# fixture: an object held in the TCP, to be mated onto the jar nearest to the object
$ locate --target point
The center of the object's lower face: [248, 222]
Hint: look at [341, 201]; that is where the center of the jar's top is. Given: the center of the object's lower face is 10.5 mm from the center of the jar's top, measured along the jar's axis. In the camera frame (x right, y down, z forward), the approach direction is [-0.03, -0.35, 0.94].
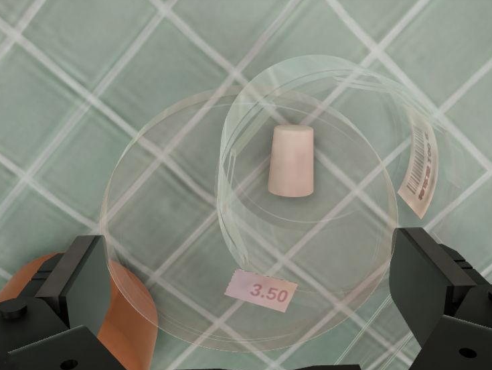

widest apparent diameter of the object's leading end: 282 px
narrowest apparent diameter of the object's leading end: 244 px
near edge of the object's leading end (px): [198, 93]
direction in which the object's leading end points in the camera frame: [-0.03, -0.45, 0.89]
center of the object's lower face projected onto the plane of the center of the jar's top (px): [247, 209]
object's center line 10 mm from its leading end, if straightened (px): [250, 237]
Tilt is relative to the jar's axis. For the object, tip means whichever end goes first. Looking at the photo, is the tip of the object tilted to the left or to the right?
To the right.
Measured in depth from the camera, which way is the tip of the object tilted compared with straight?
Toward the camera
